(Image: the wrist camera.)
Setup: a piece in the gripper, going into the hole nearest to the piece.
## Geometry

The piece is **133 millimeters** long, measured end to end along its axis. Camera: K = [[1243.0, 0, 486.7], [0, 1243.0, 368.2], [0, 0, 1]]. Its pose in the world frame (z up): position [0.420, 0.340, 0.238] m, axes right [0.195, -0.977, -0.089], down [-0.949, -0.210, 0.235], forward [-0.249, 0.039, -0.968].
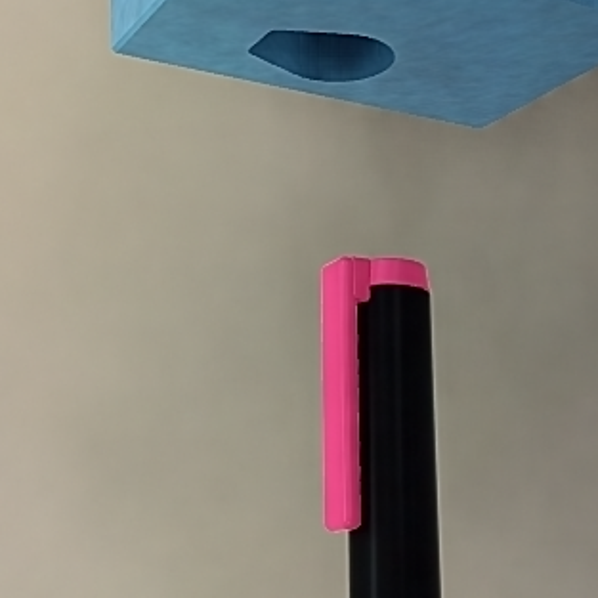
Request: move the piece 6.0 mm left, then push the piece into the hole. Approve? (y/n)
Yes. It's already straight, so go ahead.
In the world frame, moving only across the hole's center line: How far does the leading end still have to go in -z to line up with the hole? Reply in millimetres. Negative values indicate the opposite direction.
-1.6
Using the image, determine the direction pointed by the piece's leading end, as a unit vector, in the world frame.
[0.88, 0.25, -0.40]
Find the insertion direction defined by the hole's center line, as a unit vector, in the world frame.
[0.89, 0.25, -0.38]
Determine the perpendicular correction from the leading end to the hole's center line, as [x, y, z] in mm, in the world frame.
[-1.0, 5.7, 1.6]
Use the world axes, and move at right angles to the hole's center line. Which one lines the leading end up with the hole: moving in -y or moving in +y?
+y
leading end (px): (376, 266)
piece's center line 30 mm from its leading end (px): (381, 502)
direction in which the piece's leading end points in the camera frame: [-0.04, -0.98, 0.18]
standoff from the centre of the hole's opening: 28.1 mm
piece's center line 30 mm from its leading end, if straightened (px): (383, 502)
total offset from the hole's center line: 6.0 mm
